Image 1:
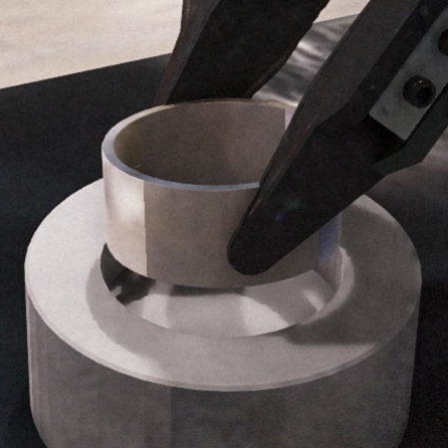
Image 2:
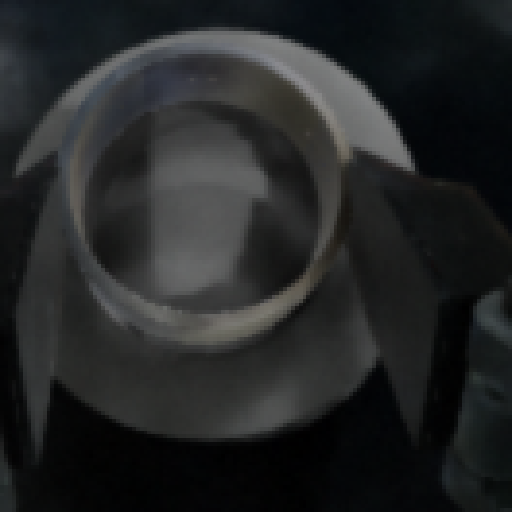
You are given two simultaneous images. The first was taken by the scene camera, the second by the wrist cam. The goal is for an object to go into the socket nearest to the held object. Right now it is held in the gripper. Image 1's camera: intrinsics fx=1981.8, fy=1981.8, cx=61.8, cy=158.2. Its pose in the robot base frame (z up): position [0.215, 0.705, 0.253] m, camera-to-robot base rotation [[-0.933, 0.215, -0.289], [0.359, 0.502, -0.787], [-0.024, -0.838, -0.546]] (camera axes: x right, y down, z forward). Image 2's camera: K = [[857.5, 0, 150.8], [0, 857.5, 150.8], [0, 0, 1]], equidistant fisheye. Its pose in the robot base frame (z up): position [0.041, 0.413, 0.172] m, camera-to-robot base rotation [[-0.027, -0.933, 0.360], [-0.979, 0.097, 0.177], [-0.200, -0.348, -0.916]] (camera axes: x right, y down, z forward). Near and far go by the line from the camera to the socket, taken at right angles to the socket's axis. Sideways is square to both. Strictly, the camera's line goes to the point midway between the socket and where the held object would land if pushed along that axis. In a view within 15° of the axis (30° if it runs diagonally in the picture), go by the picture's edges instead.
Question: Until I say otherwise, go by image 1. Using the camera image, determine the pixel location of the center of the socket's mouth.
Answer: [221, 261]
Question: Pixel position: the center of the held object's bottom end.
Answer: [222, 236]
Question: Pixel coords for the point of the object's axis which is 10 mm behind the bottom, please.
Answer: [221, 187]
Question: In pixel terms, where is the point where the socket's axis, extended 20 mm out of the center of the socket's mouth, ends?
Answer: [223, 173]
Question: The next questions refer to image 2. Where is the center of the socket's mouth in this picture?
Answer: [205, 220]
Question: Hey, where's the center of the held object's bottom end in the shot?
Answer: [202, 212]
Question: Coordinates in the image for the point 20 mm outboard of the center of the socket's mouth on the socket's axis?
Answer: [186, 184]
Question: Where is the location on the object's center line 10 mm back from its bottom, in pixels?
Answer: [203, 195]
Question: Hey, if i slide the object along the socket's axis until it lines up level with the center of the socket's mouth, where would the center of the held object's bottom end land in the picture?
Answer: [206, 221]
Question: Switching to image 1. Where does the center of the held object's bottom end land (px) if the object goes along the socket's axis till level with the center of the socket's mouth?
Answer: [222, 260]
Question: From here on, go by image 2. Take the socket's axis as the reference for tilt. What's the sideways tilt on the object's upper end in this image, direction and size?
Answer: Right, 8°
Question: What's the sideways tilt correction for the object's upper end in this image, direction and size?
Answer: Left, 8°
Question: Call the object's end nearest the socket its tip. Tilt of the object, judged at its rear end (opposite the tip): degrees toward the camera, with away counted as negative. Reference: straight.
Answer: 6°
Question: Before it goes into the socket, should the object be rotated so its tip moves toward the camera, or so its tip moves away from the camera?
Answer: It should be rotated so its tip moves toward the camera.
